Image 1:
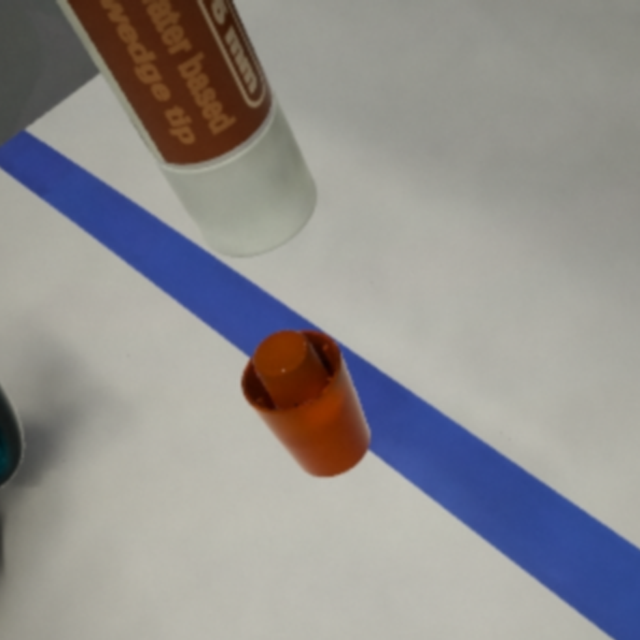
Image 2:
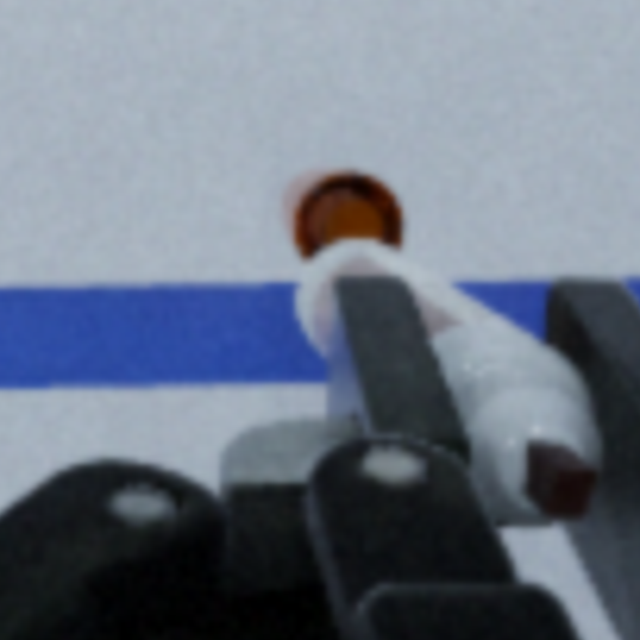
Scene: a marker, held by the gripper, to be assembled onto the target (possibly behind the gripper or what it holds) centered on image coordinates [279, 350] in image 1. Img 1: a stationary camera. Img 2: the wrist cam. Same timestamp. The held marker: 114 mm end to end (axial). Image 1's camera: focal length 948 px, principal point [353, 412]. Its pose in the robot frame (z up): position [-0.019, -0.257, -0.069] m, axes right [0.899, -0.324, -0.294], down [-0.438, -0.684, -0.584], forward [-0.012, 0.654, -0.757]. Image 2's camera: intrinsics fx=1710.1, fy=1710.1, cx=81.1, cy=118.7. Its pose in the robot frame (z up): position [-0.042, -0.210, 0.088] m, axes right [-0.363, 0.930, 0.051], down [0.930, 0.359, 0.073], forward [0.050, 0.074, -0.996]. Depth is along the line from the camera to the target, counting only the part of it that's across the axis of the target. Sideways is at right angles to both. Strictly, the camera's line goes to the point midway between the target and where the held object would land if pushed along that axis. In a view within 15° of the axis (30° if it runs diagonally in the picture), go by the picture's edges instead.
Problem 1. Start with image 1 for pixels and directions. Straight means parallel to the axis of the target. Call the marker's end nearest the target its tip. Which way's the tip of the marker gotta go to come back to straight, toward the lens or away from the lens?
Toward
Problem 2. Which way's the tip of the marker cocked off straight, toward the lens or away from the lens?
Away
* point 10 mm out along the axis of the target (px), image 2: [370, 241]
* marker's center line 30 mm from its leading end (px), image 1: [162, 29]
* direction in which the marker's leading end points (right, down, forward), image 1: [0.28, 0.52, 0.81]
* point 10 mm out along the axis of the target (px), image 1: [257, 310]
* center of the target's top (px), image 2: [356, 232]
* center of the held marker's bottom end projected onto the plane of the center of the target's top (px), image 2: [318, 266]
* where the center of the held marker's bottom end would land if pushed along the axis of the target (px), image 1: [325, 344]
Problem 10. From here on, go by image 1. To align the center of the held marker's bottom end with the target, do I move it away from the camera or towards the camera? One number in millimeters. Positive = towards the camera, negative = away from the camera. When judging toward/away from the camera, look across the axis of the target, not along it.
-3.8
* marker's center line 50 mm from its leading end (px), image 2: [422, 358]
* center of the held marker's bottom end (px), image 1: [258, 210]
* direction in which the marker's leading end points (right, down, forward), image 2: [0.02, -0.03, 1.00]
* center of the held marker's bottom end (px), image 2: [358, 300]
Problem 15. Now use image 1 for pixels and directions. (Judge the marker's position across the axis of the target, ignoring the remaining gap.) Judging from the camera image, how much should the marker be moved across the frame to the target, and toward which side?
7.2 mm toward the left
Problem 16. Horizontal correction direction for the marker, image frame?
left
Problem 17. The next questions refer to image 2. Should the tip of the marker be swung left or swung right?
It should be swung left.
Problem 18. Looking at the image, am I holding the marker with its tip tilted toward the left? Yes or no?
No
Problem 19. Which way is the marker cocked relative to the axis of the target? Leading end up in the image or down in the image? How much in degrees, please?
down, 3°
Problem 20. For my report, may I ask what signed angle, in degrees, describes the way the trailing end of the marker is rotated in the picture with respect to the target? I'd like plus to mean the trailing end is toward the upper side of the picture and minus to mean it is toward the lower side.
+3°
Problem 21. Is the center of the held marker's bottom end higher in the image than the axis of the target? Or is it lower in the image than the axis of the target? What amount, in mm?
lower, 5.5 mm
